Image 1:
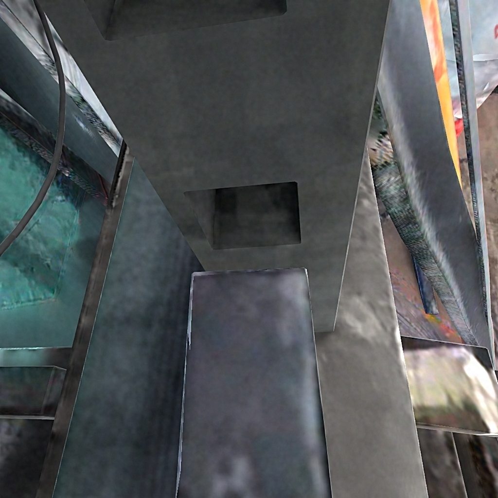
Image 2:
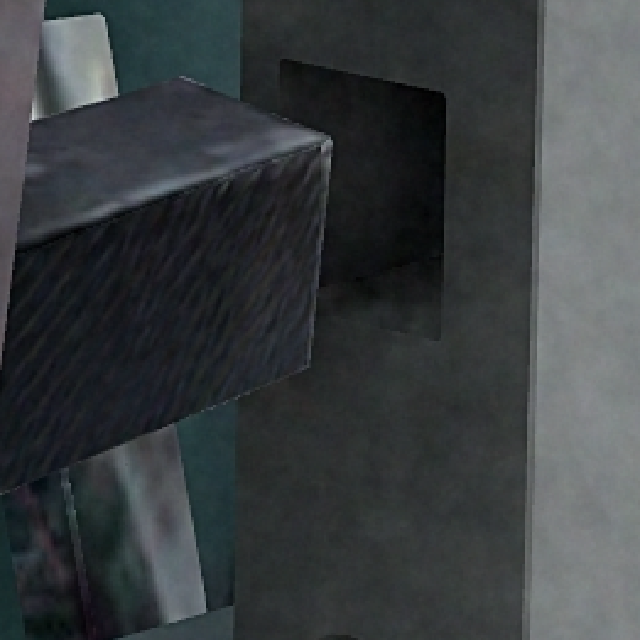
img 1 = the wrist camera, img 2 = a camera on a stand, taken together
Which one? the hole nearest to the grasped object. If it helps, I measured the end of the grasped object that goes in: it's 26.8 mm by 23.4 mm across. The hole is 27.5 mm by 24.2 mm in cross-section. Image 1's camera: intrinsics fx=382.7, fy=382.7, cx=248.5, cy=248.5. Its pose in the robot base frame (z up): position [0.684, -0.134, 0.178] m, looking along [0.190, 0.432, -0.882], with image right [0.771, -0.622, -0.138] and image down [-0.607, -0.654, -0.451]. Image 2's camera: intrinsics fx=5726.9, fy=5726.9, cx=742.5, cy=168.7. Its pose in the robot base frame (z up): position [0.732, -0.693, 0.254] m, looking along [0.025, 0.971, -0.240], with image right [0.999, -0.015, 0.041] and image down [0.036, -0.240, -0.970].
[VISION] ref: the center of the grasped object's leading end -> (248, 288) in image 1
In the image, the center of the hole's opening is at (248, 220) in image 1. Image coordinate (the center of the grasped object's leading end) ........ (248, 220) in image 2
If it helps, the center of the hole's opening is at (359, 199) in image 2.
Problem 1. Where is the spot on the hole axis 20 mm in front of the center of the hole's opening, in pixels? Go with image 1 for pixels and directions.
(248, 300)
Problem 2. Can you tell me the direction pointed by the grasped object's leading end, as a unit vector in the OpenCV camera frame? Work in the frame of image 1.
[-0.02, -0.92, 0.40]
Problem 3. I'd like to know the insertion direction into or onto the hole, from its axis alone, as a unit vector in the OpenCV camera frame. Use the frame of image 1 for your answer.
[0.00, -0.89, 0.46]
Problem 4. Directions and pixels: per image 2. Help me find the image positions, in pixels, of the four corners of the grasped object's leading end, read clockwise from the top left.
(185, 72), (336, 136), (311, 369), (164, 301)
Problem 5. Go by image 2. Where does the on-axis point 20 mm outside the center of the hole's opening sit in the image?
(233, 231)
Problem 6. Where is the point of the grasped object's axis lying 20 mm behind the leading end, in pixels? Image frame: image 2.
(117, 266)
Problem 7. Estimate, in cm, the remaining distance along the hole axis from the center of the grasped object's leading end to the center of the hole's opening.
1.77 cm
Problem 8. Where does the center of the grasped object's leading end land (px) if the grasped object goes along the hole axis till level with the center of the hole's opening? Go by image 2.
(359, 192)
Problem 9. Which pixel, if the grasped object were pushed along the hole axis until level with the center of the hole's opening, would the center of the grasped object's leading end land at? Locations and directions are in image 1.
(248, 219)
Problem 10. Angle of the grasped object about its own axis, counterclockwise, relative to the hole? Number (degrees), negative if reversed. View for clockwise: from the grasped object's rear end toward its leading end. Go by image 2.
-10
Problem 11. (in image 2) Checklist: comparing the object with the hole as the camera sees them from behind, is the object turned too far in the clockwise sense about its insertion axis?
Yes
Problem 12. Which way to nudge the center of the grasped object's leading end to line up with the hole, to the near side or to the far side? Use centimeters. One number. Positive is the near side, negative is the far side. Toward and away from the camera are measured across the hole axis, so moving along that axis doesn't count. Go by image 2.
-0.02
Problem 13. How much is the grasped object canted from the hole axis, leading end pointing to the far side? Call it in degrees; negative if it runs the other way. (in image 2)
-1
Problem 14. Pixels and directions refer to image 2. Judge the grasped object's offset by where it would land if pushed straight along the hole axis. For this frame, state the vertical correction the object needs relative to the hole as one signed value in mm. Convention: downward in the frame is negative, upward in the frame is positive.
-0.7 mm
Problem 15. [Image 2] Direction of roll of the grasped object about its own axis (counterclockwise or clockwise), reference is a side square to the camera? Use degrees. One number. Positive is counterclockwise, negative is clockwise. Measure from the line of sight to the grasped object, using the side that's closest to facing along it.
-34
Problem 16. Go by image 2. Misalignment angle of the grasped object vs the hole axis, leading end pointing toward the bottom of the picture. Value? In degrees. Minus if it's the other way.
-4
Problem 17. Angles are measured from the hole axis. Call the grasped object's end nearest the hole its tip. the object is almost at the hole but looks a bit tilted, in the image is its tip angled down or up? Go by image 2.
its tip is angled up.
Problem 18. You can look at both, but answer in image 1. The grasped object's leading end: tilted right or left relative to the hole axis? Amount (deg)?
1° left
